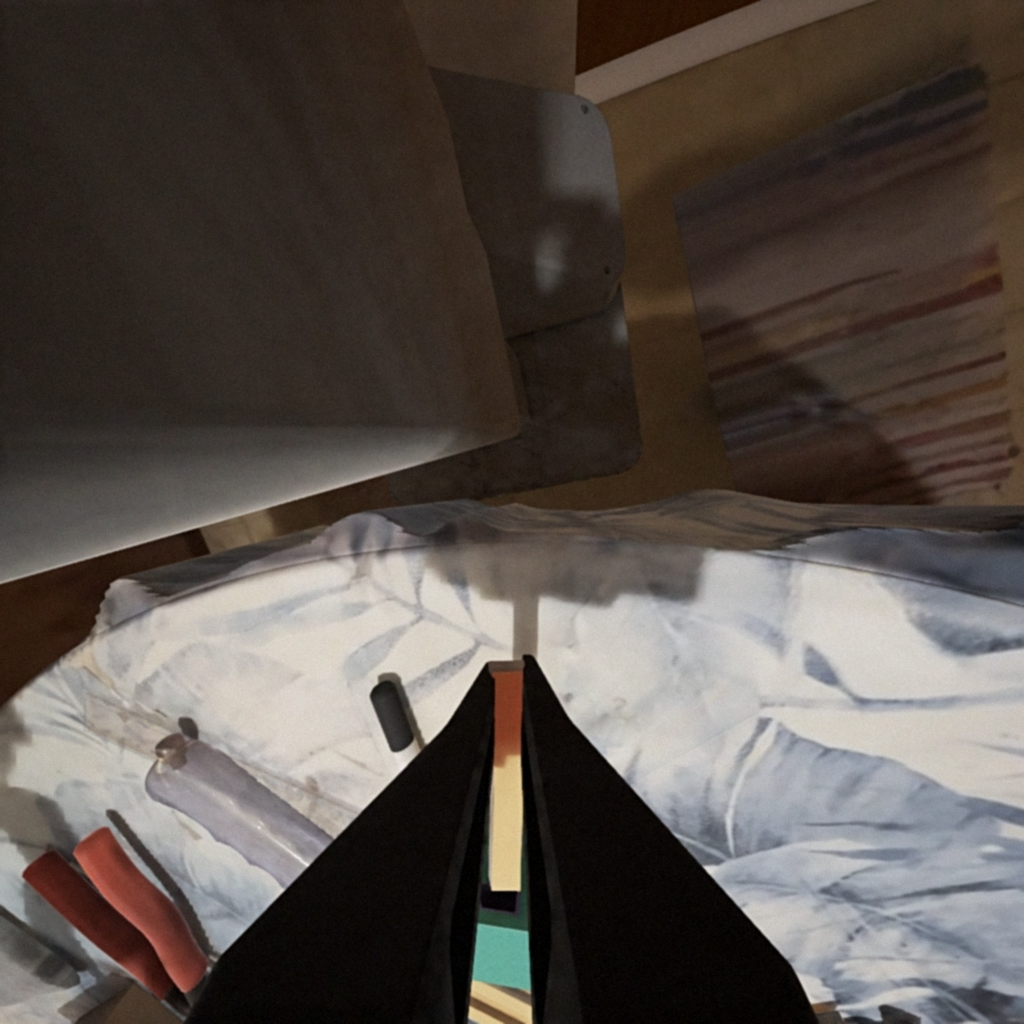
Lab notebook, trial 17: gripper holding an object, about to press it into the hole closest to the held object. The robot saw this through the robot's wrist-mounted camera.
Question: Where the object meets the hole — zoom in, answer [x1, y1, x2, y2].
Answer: [430, 790, 610, 970]
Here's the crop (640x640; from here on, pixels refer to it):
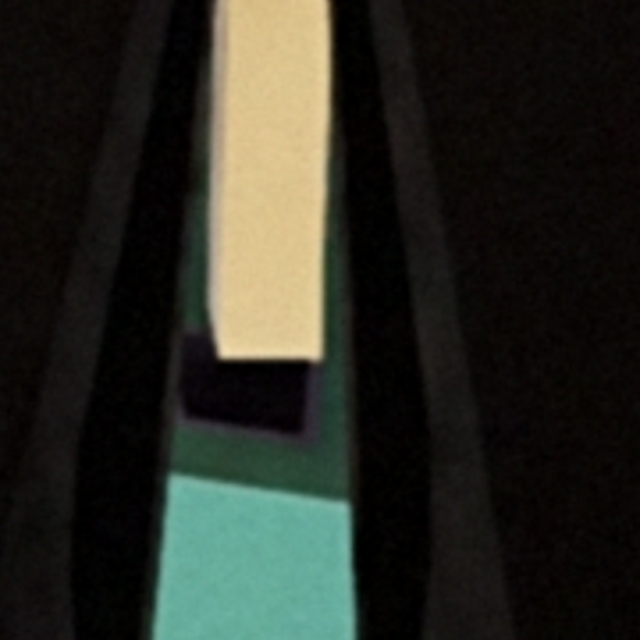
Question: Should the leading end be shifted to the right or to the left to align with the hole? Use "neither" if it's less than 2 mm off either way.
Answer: Left
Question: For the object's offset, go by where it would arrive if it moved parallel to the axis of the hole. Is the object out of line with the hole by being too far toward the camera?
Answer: Yes
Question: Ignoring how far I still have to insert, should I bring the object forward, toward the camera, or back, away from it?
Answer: I should bring it back.
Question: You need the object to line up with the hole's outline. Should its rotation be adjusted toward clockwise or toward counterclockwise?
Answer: It should be adjusted toward clockwise.
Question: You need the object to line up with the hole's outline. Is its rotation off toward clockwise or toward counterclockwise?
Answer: It's off toward counterclockwise.
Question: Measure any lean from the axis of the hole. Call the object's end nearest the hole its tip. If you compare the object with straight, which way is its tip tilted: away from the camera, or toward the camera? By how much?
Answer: Away from the camera, 5 degrees
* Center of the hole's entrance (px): [239, 382]
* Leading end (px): [264, 333]
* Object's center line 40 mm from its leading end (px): [265, 58]
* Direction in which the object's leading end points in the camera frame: [-0.01, 0.94, 0.33]
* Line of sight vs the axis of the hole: 29°
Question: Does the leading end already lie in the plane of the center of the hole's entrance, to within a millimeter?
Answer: No
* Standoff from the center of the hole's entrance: 11.5 mm
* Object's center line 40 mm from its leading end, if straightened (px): [262, 16]
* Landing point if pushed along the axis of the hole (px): [264, 415]
